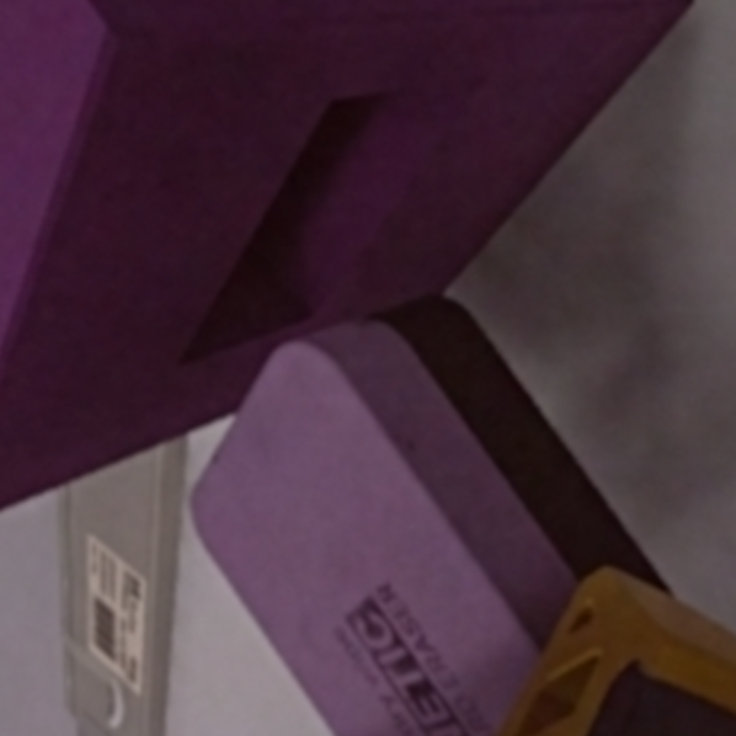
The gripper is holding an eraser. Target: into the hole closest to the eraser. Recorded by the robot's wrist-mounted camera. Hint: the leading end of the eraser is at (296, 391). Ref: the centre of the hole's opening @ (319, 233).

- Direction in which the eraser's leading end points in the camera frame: [-0.58, -0.81, 0.06]
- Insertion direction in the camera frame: [-0.59, -0.81, -0.01]
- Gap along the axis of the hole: 12.5 mm
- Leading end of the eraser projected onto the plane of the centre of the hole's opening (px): (247, 323)
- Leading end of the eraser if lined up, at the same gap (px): (373, 308)
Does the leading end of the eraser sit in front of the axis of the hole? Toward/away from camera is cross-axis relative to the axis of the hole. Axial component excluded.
No
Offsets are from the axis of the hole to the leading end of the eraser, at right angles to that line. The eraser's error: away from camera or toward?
Away from the camera.
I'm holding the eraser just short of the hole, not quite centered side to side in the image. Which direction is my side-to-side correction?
Rightward.
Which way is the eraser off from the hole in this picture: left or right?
left
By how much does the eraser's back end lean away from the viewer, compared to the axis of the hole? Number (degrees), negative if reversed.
-4
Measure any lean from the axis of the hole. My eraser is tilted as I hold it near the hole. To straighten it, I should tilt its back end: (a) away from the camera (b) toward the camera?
a
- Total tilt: 4°
